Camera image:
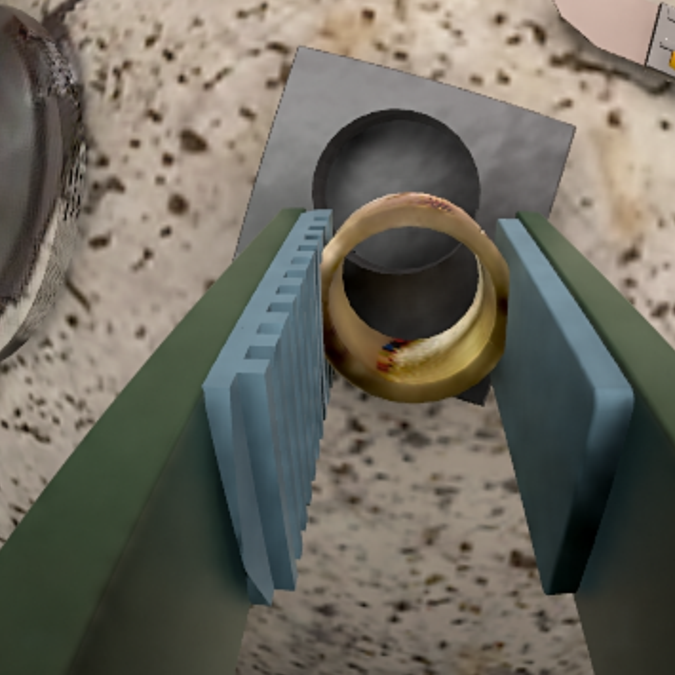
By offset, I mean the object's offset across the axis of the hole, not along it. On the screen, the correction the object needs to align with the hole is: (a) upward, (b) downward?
(a) upward

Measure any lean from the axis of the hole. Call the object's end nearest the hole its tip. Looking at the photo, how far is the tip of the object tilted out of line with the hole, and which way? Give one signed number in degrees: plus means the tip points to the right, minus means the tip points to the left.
-4.8°

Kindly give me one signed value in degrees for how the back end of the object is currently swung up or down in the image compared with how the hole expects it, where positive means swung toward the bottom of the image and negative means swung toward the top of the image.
+7.7°

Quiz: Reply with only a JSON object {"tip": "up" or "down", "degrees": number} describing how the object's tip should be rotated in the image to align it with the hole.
{"tip": "down", "degrees": 7.7}

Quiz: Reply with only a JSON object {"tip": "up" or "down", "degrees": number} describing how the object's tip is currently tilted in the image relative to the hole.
{"tip": "up", "degrees": 7.7}

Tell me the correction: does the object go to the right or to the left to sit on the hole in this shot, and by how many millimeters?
To the left, 3 millimeters
